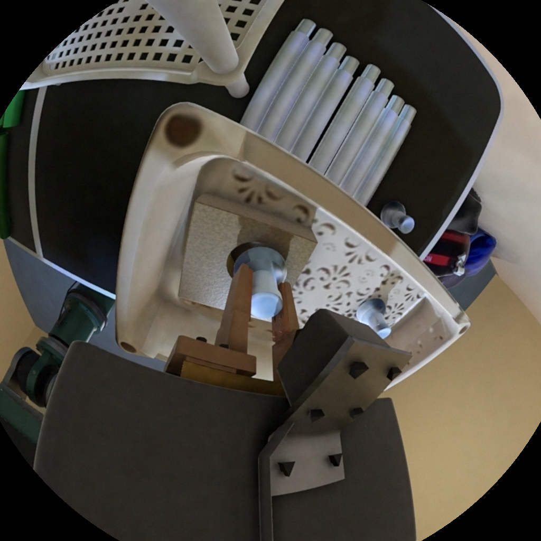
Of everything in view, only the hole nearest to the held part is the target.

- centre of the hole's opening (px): [253, 266]
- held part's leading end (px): [260, 269]
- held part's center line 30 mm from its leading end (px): [263, 302]
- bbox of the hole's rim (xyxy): [226, 241, 281, 288]
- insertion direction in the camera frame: [-0.02, -0.57, 0.82]
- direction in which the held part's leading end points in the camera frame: [-0.11, -0.57, 0.82]
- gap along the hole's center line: 7.2 mm
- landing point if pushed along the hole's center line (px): [260, 263]

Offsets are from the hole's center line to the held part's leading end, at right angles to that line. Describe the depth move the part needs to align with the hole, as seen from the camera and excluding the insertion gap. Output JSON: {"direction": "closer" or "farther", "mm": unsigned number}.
{"direction": "farther", "mm": 2.5}

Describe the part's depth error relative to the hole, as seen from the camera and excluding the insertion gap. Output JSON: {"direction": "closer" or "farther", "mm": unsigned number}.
{"direction": "closer", "mm": 2.5}

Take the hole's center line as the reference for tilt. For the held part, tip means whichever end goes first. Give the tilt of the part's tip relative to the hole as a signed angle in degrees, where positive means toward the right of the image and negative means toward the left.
-5°
